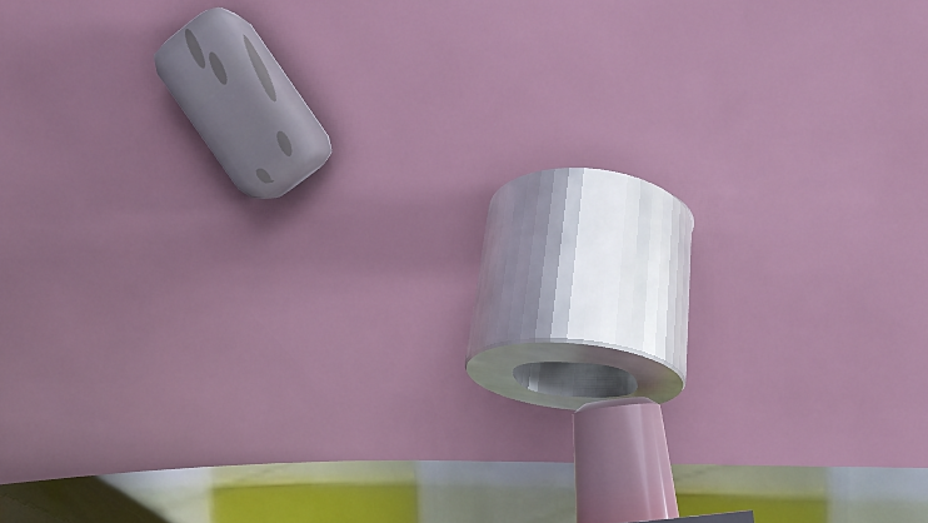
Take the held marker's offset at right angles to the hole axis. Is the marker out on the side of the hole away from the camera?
Yes
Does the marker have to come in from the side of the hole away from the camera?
Yes
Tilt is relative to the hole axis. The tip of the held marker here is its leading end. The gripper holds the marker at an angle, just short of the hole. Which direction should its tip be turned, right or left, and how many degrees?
Right, 10 degrees
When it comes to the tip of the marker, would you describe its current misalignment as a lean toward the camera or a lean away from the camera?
Toward
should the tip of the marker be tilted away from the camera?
yes
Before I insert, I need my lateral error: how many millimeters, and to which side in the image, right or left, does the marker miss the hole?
8 mm, right
